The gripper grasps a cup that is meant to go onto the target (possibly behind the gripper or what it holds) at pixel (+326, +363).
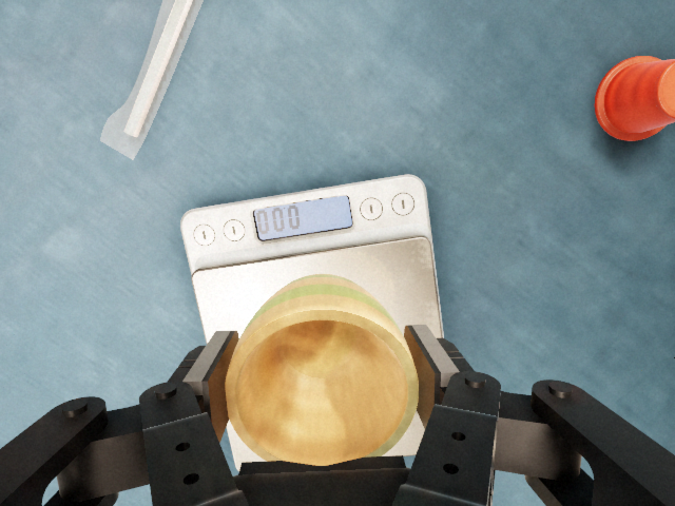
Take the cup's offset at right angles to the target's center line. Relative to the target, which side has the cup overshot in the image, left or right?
Left
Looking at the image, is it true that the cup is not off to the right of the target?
Yes
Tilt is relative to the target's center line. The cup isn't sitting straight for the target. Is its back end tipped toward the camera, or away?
Away
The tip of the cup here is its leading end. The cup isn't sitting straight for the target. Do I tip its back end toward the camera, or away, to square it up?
Toward
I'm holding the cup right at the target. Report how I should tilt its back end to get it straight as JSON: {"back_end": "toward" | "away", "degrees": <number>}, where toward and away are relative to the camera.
{"back_end": "toward", "degrees": 4}
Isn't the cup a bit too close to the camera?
Yes
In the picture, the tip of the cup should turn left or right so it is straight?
right
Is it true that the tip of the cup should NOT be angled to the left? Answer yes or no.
yes
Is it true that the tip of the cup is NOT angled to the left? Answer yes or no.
no
